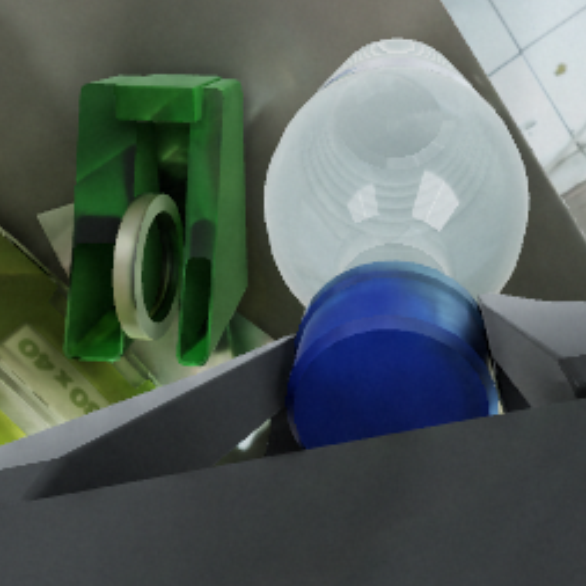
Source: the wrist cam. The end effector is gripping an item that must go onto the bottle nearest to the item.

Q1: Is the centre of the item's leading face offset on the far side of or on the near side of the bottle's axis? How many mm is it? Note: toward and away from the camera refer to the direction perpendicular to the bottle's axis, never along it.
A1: 3.1 mm to the near side
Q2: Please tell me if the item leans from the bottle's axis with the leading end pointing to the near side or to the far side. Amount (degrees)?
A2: 2° to the near side
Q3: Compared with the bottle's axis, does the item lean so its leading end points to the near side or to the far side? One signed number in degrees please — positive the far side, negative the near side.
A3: -2
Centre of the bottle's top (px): (393, 297)
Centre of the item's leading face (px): (393, 349)
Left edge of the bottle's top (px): (336, 296)
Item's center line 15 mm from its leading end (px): (391, 397)
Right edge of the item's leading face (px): (491, 352)
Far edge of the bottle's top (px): (393, 349)
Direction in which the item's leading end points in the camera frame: [0.08, -0.37, 0.93]
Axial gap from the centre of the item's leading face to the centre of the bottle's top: 30.1 mm
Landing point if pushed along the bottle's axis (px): (393, 284)
